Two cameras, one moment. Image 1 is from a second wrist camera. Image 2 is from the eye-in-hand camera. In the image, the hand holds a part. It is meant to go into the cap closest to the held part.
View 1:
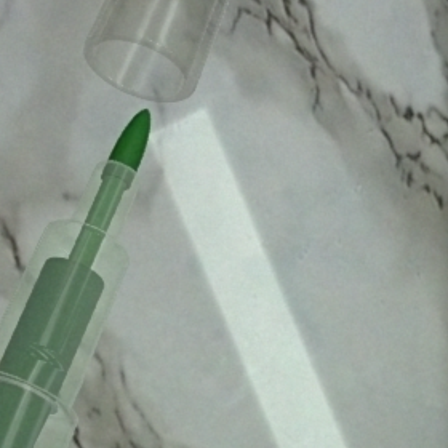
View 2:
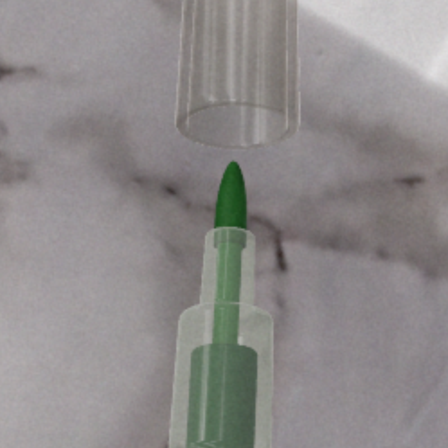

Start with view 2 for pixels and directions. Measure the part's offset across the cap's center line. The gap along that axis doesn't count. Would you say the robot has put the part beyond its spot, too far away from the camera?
No
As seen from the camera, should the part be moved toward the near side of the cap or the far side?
far
